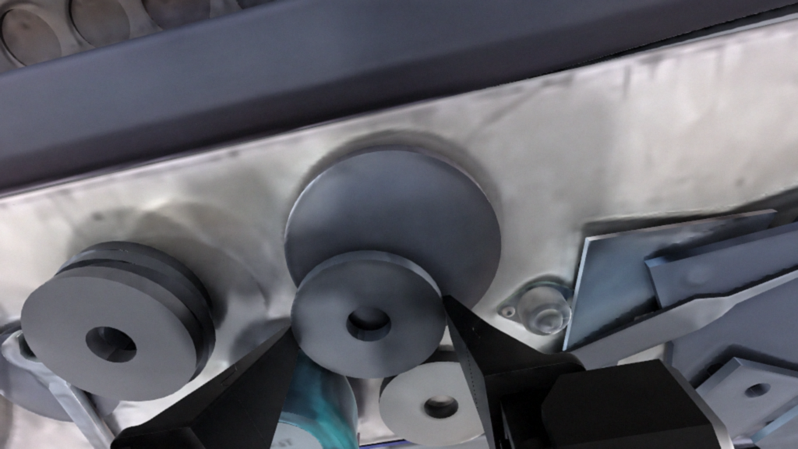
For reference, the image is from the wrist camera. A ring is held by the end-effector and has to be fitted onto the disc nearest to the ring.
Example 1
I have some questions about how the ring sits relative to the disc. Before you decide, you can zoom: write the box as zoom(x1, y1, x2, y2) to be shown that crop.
zoom(260, 39, 670, 449)
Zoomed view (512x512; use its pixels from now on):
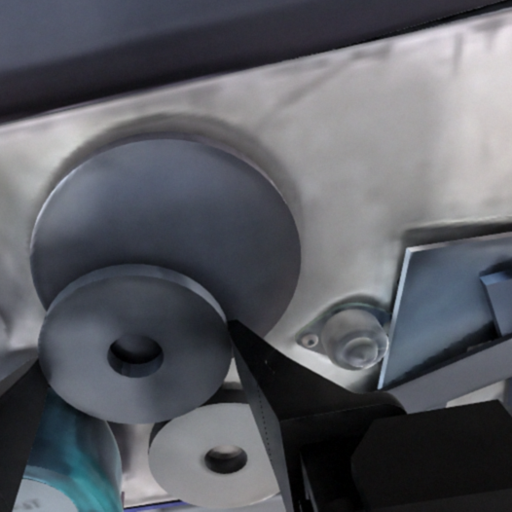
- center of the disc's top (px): (165, 271)
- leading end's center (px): (136, 343)
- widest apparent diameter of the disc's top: 270 px
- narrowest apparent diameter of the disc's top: 232 px
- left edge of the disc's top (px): (29, 263)
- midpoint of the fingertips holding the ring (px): (139, 344)
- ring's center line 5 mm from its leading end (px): (135, 352)
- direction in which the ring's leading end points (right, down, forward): [-0.02, -0.46, 0.89]
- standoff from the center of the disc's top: 1.7 mm
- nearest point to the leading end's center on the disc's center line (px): (165, 273)
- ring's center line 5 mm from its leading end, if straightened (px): (135, 352)
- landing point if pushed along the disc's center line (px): (136, 340)
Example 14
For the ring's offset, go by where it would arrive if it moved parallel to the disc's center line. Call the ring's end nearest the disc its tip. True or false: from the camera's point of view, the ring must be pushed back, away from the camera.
False
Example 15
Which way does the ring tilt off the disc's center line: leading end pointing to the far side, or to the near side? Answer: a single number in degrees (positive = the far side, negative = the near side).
-1
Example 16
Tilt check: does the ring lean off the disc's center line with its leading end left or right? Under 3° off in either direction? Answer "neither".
neither
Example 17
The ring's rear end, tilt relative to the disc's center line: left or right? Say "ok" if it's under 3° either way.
ok
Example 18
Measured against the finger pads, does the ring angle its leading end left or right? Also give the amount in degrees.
0°
